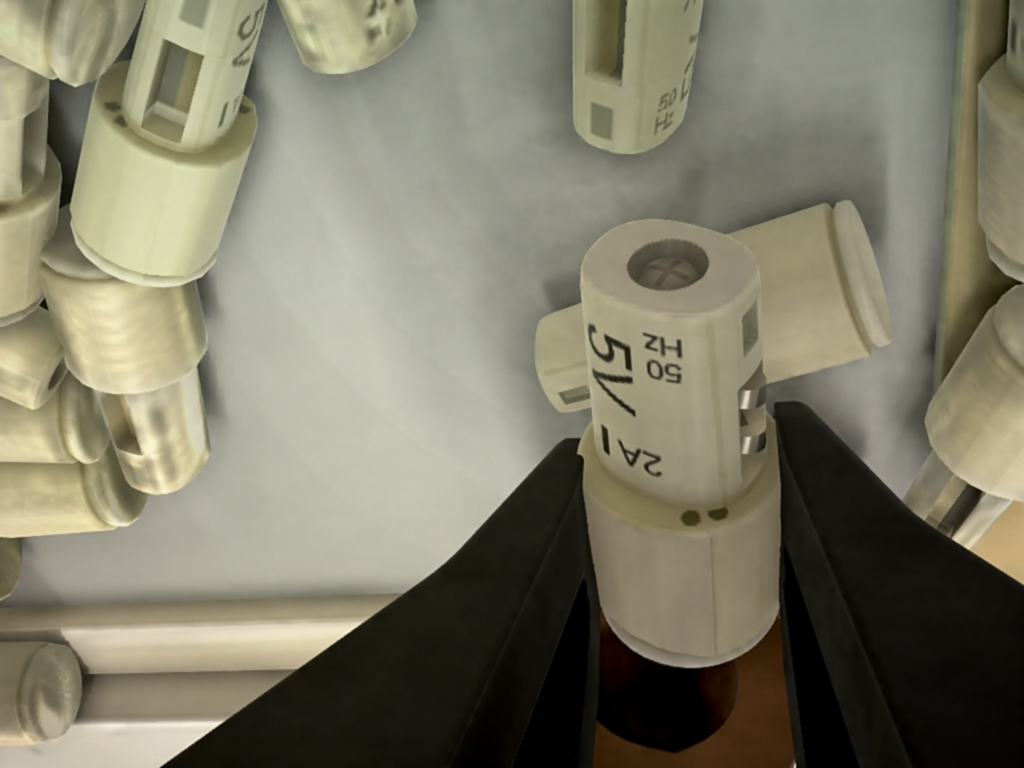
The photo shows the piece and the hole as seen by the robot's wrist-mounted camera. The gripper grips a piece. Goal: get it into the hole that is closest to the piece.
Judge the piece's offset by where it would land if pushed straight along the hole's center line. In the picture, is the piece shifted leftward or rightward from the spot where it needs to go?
It's shifted rightward.
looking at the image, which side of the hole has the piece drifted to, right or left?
right
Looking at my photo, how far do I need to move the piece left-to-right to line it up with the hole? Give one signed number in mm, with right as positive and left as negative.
-3 mm
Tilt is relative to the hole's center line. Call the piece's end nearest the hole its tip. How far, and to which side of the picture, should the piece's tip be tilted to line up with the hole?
8° to the left
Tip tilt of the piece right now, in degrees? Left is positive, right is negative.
-8°
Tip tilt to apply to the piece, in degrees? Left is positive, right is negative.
+8°
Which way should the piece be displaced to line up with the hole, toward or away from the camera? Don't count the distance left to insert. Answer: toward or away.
away
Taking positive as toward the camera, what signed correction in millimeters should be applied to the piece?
-11 mm
